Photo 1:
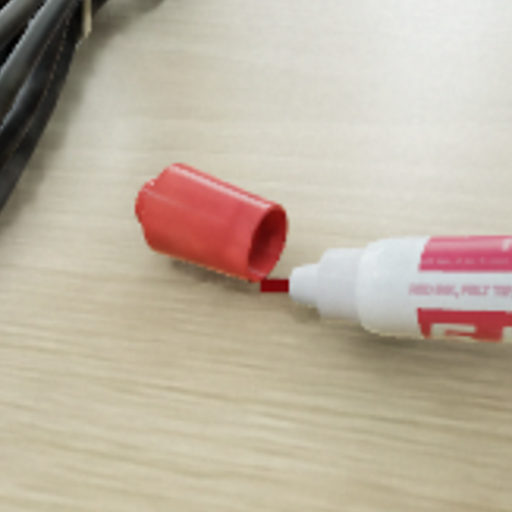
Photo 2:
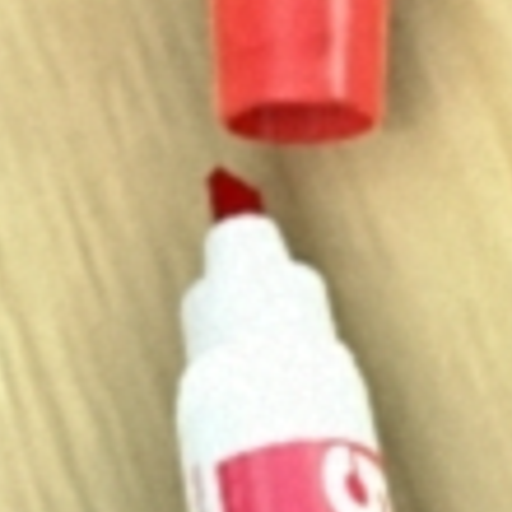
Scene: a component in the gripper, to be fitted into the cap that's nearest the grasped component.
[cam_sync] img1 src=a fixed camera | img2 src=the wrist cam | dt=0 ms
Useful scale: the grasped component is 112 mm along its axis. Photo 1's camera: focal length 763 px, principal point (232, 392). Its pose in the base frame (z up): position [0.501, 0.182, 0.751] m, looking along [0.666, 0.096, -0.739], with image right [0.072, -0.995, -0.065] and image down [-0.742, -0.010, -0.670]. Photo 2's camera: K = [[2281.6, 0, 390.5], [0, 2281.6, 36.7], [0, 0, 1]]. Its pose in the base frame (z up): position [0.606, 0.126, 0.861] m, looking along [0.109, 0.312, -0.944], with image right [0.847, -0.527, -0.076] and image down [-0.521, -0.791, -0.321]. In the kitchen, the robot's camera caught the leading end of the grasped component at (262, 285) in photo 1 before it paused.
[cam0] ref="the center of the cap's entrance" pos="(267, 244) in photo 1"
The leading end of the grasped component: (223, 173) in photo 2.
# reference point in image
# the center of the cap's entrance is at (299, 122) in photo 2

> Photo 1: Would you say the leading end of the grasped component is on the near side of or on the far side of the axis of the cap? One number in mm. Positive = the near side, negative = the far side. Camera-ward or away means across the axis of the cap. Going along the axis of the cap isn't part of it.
3.3
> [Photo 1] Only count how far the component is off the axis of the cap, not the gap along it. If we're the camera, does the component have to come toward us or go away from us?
away from us
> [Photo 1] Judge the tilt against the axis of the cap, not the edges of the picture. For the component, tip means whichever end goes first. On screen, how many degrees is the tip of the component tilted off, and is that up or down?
18°, down
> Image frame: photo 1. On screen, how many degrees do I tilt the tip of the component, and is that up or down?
18°, up
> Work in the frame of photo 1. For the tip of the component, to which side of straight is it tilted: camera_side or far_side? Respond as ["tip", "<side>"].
["tip", "far_side"]
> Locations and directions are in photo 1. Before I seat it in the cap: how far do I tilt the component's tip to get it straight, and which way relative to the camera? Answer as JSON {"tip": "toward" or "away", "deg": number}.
{"tip": "toward", "deg": 2}
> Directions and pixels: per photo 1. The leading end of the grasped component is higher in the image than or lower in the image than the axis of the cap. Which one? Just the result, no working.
lower
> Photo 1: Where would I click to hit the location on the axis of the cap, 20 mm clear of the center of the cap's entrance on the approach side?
(362, 279)
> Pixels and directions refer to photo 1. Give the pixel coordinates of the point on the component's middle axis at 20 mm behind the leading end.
(366, 287)
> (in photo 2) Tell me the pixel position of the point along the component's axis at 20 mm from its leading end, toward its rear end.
(256, 367)
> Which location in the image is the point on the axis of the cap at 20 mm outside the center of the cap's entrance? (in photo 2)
(300, 339)
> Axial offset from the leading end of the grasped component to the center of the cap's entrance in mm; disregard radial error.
3.7 mm
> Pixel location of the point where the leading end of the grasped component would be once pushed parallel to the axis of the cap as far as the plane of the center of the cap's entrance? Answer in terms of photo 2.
(223, 134)
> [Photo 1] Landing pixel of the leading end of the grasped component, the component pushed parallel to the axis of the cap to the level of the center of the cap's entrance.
(246, 278)
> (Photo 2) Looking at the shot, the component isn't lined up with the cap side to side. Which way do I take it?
Right
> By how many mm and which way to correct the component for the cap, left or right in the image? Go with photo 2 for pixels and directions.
7.0 mm right
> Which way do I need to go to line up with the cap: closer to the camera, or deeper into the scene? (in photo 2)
Closer to the camera.
